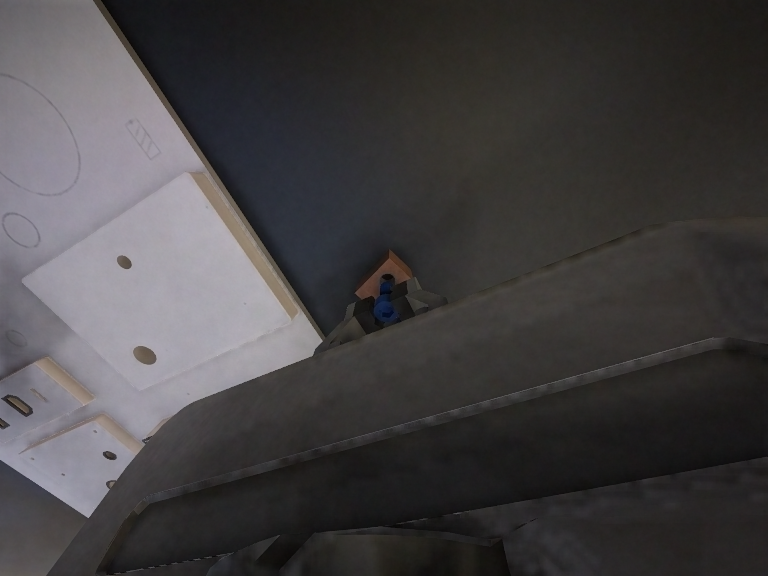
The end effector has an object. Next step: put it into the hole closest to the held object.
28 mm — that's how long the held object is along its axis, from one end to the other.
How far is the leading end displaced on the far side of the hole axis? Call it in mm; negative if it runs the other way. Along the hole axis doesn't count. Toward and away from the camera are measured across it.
3.3
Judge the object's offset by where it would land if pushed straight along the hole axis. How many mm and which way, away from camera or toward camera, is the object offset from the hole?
3.3 mm away from the camera.
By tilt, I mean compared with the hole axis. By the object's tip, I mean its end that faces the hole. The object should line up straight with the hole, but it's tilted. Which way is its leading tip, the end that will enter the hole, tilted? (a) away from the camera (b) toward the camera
b
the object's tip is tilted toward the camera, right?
yes
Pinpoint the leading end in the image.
(386, 287)
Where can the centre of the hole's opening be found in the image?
(387, 281)
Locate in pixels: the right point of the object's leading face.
(393, 287)
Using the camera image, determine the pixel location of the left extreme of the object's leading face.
(380, 287)
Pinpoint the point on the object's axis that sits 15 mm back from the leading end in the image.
(386, 299)
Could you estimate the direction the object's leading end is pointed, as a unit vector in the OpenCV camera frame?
[0.04, -0.46, 0.89]
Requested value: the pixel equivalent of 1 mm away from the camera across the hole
1.5
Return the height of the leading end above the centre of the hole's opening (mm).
1.7 mm
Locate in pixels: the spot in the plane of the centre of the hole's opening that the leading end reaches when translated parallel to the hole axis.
(386, 286)
